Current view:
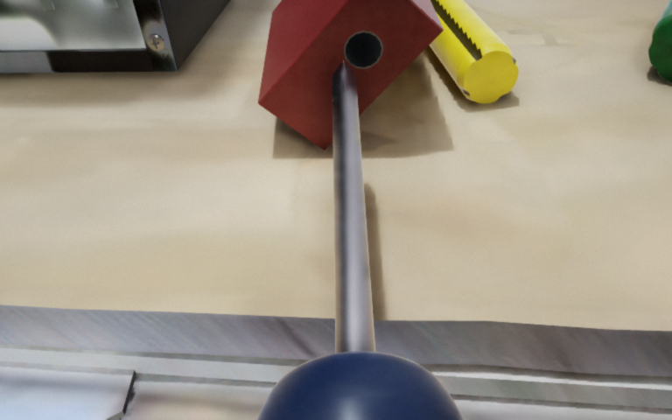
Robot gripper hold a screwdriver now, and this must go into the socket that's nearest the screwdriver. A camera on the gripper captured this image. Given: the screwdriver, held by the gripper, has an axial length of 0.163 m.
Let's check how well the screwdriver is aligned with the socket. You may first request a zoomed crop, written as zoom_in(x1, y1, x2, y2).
zoom_in(250, 0, 410, 160)
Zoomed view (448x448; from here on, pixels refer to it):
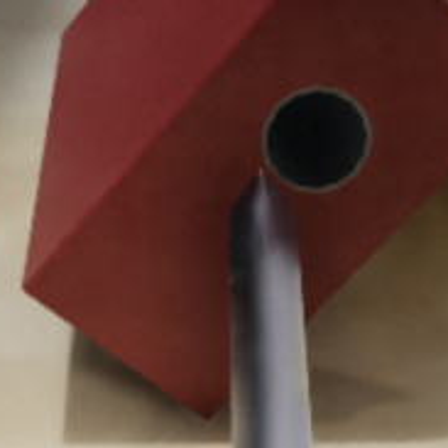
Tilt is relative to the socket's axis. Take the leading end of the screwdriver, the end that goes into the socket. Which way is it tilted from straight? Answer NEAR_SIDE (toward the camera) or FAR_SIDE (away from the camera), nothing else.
NEAR_SIDE
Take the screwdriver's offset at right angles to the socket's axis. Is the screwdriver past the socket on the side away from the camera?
No
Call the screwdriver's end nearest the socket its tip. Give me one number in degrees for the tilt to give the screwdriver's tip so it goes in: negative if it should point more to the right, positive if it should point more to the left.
+1.6°
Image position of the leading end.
(261, 176)
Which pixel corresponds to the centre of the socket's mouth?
(316, 140)
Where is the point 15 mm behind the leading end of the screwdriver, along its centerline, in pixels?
(265, 289)
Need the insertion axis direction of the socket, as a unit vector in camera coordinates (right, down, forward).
[-0.03, -0.62, 0.78]
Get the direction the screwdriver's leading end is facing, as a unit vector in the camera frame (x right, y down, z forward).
[-0.01, -0.68, 0.74]
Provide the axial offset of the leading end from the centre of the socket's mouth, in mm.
10.5
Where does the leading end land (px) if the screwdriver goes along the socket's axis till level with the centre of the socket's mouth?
(255, 118)
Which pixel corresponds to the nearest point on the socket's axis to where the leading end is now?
(326, 199)
